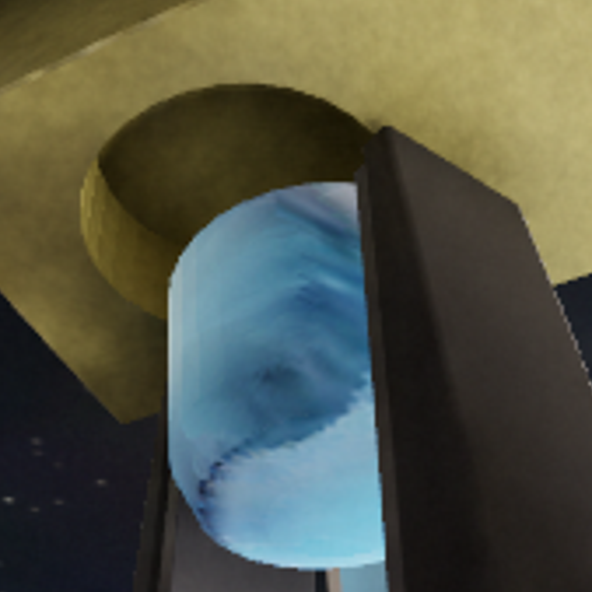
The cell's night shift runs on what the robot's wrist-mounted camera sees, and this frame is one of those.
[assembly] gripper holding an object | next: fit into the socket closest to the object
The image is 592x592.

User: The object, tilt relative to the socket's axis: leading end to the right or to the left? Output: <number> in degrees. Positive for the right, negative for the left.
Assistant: -1
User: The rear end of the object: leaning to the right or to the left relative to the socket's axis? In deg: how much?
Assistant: right, 1°
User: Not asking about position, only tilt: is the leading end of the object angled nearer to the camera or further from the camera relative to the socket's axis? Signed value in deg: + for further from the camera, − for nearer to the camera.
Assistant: -1
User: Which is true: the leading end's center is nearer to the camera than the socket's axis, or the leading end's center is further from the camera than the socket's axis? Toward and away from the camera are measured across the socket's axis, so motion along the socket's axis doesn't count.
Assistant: further
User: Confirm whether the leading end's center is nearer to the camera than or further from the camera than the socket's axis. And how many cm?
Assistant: further, 1.05 cm
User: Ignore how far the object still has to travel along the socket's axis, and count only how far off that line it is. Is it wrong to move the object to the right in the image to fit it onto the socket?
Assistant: Yes
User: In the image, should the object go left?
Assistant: Yes
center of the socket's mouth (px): (242,222)
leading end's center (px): (318,299)
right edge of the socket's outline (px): (404,211)
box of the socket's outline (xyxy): [81, 83, 402, 333]
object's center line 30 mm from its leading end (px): (346,497)
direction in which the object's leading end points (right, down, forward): [-0.10, -0.72, 0.68]
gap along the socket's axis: 0.40 cm
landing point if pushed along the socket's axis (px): (315,278)
